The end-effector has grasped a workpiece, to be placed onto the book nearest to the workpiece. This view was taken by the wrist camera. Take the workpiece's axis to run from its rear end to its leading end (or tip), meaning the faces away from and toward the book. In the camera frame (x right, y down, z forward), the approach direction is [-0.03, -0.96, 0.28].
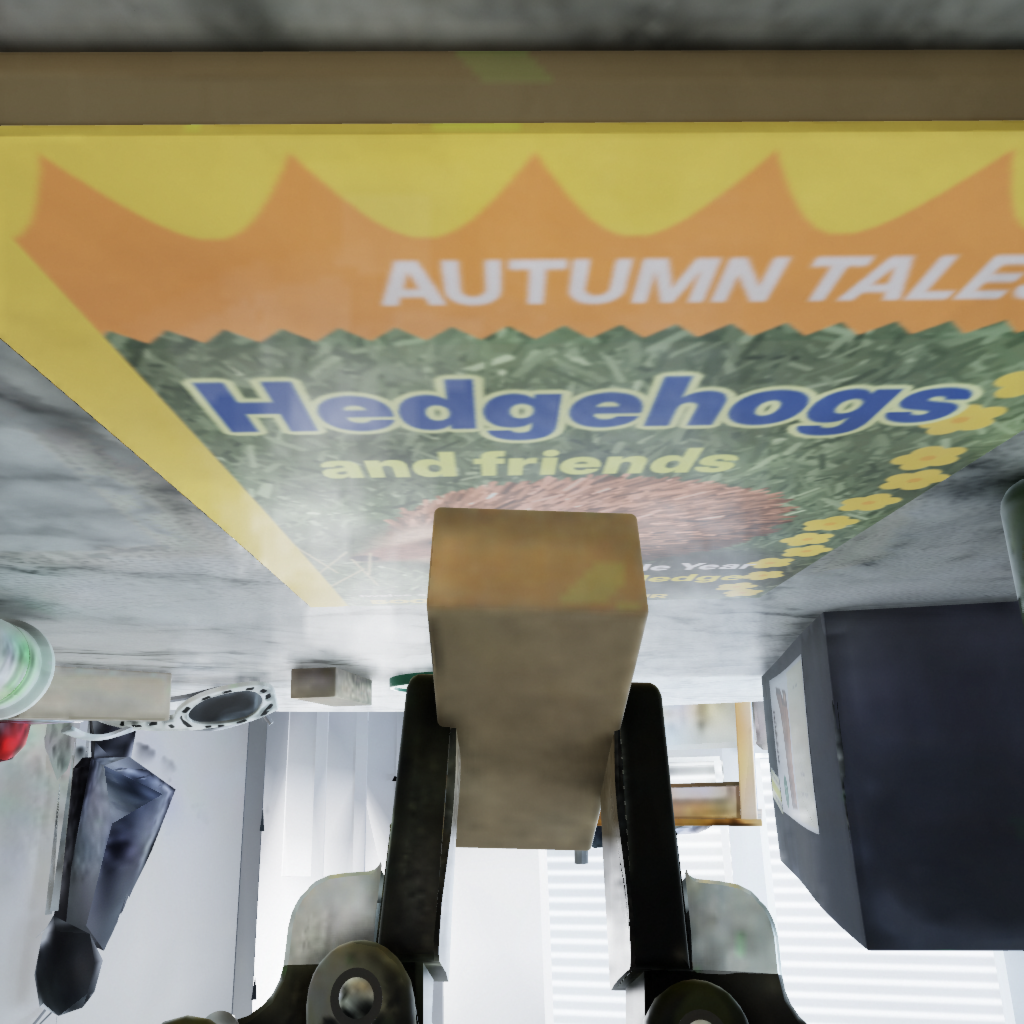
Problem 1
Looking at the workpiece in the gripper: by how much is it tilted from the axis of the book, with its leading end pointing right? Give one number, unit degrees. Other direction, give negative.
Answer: 1

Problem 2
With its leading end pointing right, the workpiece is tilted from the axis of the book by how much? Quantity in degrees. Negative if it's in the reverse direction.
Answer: 1

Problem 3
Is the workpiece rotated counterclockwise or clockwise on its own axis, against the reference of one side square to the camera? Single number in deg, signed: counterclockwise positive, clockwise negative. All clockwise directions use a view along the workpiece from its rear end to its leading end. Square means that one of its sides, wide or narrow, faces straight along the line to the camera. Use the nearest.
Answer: -2

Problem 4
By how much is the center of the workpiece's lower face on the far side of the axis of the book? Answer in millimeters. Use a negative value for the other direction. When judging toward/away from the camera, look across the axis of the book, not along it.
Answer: -14

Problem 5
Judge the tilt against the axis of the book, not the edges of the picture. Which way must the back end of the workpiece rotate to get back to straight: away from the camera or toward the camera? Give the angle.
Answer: Away from the camera, 25°

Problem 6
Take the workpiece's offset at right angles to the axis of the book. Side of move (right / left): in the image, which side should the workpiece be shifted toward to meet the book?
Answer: Right
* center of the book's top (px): x=558, y=505
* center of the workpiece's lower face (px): x=526, y=664
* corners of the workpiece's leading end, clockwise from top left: x=434, y=503, x=638, y=508, x=586, y=769, x=452, y=767
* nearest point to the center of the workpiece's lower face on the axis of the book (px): x=565, y=672
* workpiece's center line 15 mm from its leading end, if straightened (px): x=529, y=764
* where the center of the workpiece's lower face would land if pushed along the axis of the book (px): x=520, y=482
